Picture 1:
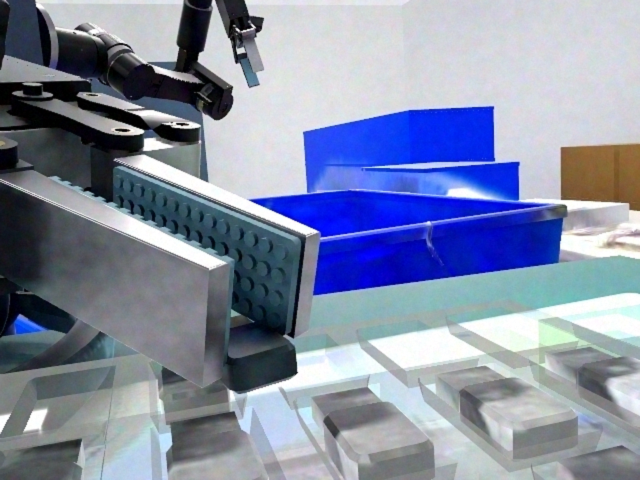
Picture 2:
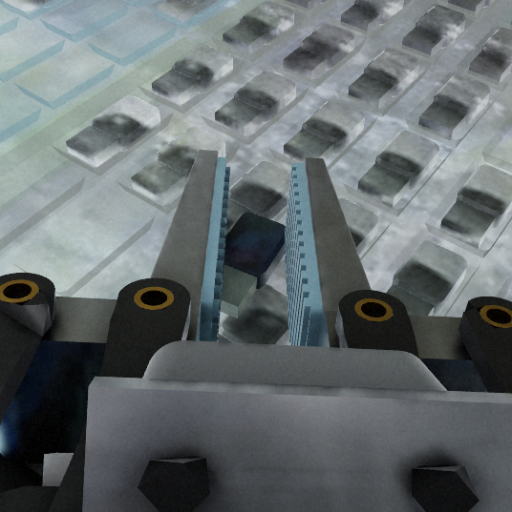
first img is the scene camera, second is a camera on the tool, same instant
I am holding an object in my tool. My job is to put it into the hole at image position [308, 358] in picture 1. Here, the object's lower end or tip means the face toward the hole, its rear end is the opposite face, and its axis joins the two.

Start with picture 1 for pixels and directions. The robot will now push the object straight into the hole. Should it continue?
No. Tilt the object's rear end 3 degrees to the far side, pivoting on its lower end. Turn it 11 degrees clockwise, as seen from its rear end. Shift the object 14.8 mm right and 14.7 mm to the far side. Then push it straight in.
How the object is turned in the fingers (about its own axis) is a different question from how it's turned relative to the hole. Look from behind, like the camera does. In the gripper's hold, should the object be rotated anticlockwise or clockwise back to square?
It should be rotated anticlockwise by 25 degrees.
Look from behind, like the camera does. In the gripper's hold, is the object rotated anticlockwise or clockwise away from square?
It's rotated clockwise by 25 degrees.
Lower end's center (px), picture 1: [243, 363]
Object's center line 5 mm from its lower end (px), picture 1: [240, 341]
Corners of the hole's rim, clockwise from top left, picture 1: [255, 344], [326, 333], [373, 376], [285, 392]
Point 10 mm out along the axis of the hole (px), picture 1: [306, 318]
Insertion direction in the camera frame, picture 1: [0.06, 0.99, 0.14]
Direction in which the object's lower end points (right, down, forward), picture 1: [0.09, 0.98, 0.20]
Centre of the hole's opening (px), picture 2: [160, 283]
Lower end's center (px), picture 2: [242, 271]
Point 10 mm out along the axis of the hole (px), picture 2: [156, 257]
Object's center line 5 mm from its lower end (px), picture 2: [242, 258]
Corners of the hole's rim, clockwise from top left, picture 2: [83, 309], [176, 227], [232, 259], [142, 348]
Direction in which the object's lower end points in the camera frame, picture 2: [-0.10, 0.71, 0.69]
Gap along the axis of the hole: 5.5 mm
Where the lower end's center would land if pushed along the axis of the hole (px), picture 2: [242, 285]
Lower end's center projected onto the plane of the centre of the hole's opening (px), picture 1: [245, 388]
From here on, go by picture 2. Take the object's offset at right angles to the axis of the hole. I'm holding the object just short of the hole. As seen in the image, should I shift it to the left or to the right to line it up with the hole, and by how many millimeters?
To the left, 20.5 mm
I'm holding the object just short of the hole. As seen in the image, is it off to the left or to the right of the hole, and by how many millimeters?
To the right, 20.5 mm
